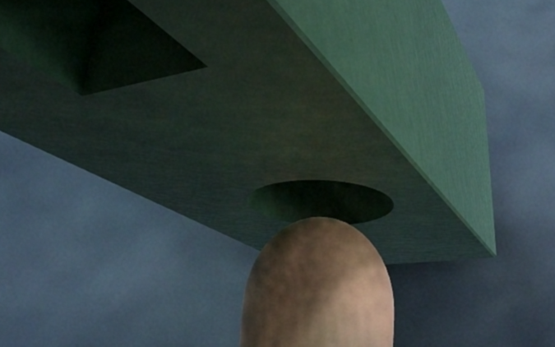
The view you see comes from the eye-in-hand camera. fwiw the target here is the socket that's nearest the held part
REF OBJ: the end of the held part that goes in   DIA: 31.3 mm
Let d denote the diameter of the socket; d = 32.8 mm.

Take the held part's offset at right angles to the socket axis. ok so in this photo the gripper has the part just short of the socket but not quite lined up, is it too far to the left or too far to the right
too far to the right
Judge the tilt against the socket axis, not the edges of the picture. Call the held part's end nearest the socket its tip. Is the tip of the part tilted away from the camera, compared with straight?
No
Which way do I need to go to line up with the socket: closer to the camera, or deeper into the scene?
Deeper into the scene.
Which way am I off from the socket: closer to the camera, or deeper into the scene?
Closer to the camera.
